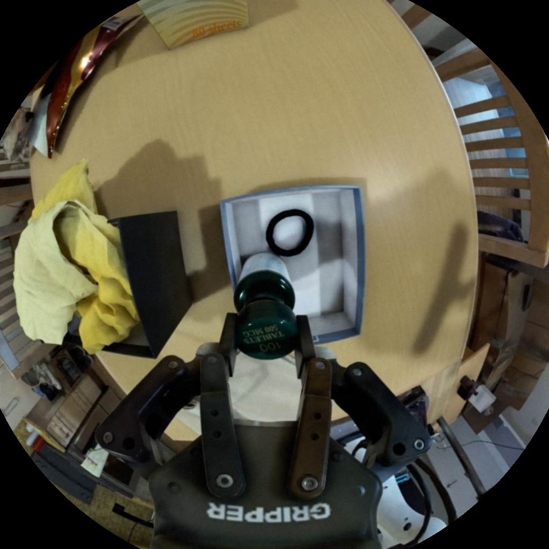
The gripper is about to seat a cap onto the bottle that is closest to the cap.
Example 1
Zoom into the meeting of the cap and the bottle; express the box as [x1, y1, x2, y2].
[200, 270, 310, 380]
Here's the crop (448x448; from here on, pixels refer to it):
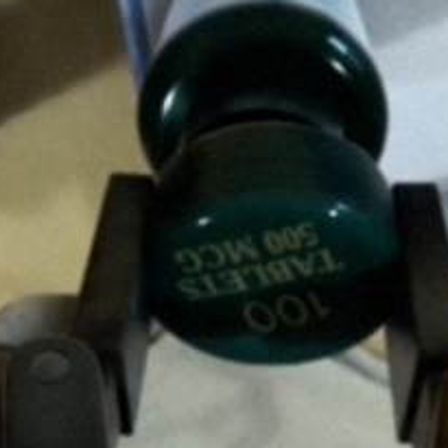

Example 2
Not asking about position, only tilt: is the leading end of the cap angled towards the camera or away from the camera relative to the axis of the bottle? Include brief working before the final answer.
Leading end at (271, 212)
10 mm back along its center line: (271, 258)
If it were straight, that would be at (272, 246)
The difference has a component of 12.8 px away from the camera
At about 5.35 px/mm, that's 12.8 / 5.35 = 2.4 mm
Its back end leans asin(2.4 / 10) = 14° that way, so its leading end points towards the camera
=> Towards

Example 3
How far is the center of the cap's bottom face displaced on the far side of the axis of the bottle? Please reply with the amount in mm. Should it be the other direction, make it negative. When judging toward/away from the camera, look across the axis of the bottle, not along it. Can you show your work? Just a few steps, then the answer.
Leading end at (271, 212), bottle at (261, 190)
Gap along the axis ≈ 8.2 mm
Pushed straight on, it lands at (271, 188)
Its miss has a component of 1.8 px towards the camera
Scale that way ≈ 5.04 px/mm
Offset = 1.8 / 5.04 = 0.4 mm
=> -0.4
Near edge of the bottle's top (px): (261, 107)
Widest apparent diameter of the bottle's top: 180 px
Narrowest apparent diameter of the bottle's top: 155 px
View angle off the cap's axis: 45 degrees
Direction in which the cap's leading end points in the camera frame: [-0.03, -0.53, 0.85]
